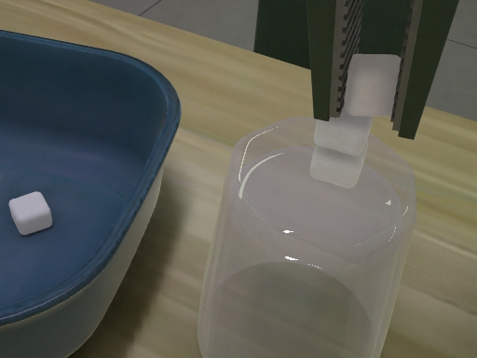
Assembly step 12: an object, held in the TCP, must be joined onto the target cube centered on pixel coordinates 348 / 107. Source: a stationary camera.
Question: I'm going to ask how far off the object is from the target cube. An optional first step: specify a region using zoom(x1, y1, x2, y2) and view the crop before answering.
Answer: zoom(300, 10, 450, 160)
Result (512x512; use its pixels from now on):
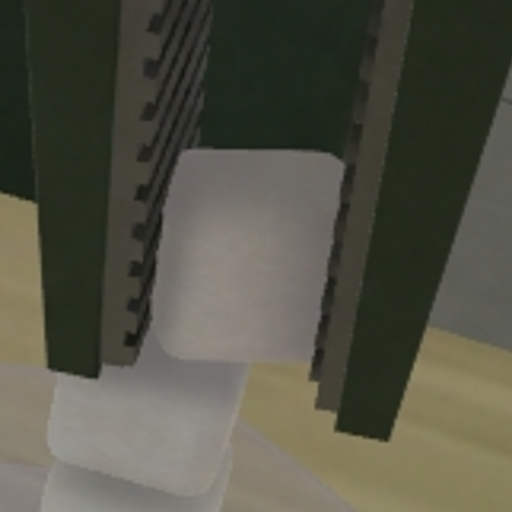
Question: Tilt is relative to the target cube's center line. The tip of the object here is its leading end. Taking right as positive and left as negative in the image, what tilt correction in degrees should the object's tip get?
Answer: -4.4°
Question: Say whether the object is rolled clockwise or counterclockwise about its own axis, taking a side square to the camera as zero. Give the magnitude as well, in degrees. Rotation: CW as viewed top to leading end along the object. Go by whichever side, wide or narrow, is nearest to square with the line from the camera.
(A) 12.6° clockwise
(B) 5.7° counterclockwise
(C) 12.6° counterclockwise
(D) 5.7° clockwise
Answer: C
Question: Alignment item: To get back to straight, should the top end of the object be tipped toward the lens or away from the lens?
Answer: The top end should be tipped 4.6° toward the lens.
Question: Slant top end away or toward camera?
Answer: toward
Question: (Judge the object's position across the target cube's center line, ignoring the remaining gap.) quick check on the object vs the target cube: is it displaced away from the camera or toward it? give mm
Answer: toward the camera, 0.7 mm
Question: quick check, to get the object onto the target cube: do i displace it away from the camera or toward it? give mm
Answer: away from the camera, 0.7 mm
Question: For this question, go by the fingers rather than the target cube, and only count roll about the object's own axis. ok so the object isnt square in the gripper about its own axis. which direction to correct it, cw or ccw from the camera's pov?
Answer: cw
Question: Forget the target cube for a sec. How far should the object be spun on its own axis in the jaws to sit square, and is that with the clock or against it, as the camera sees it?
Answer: 19.2 degrees with the clock
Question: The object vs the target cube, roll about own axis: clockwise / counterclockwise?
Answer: counterclockwise
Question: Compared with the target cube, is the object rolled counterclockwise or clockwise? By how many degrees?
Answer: counterclockwise, 18.7°
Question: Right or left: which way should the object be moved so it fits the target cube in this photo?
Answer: left
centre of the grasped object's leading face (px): (237,336)
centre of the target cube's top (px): (164,332)
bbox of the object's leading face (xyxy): [144, 298, 335, 375]
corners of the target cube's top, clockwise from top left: (106,267), (260,309), (226,401), (64,355)
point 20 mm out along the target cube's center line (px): (208,144)
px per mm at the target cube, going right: 11.0
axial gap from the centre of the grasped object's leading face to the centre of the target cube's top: 0.0019 m
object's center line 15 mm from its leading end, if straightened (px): (274,195)
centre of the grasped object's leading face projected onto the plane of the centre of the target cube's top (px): (233,352)
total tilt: 6.4°
